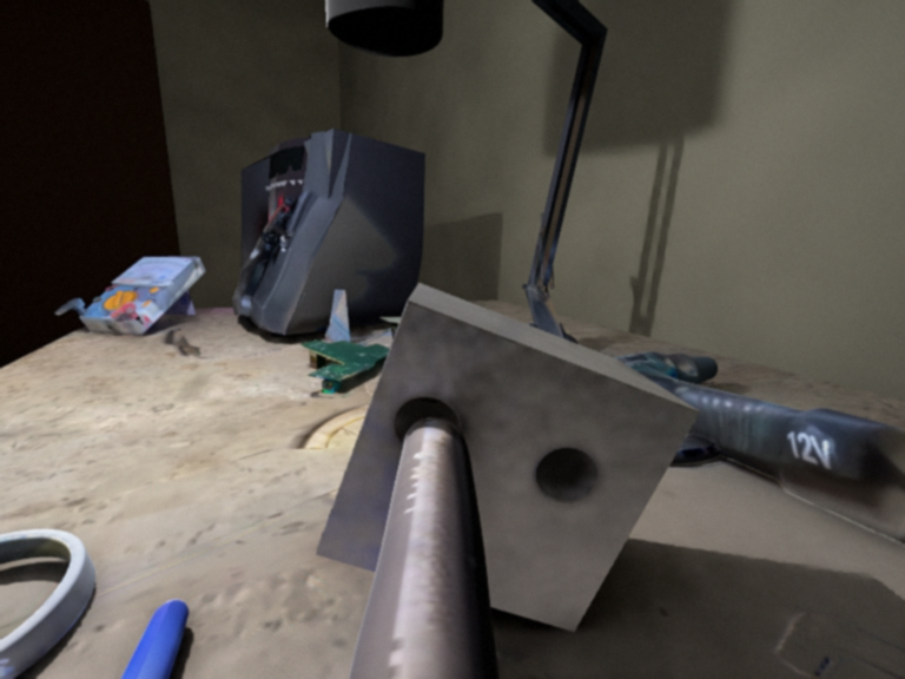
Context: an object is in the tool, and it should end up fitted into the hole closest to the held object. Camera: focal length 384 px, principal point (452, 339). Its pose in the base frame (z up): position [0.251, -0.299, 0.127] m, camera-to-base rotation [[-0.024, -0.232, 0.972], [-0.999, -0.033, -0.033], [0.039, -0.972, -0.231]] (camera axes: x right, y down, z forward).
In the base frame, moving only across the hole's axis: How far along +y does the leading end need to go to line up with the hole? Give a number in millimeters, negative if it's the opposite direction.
+3
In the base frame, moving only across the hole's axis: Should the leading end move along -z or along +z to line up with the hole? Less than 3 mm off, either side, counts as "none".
+z
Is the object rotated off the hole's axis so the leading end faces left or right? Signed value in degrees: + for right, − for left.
0
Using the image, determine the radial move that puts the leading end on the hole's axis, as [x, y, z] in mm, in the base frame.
[0.0, 2.8, 5.2]
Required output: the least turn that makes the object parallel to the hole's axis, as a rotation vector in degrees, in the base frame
[0, -6, -1]
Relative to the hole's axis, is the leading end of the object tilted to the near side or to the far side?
far side
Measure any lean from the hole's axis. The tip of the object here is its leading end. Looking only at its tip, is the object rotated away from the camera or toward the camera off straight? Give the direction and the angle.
Away from the camera, 6°
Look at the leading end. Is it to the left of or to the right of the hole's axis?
right
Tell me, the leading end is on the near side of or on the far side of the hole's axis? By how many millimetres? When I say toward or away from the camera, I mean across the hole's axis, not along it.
5 mm to the far side
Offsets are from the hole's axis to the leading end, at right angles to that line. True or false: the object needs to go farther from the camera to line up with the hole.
False
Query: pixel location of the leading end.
(435, 444)
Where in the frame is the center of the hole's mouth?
(426, 426)
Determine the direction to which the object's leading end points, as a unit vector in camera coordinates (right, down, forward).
[-0.04, -0.13, 0.99]
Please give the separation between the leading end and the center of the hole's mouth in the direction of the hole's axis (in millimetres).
1
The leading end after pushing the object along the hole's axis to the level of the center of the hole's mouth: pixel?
(435, 443)
